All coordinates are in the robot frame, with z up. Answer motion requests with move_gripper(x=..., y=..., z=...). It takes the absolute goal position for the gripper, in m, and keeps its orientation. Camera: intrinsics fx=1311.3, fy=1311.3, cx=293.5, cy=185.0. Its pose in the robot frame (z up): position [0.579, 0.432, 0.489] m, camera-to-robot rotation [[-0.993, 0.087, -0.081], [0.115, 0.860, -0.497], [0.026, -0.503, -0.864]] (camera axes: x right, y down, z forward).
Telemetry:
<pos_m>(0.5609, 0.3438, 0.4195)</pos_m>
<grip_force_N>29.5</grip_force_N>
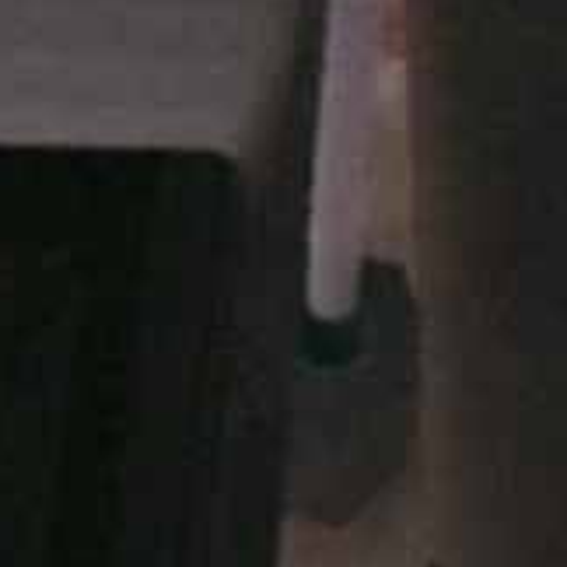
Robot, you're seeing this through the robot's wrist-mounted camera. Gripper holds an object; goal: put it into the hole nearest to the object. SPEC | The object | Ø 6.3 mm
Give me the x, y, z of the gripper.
(0.5609, 0.3438, 0.4195)
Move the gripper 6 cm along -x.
move_gripper(x=0.5009, y=0.3438, z=0.4195)
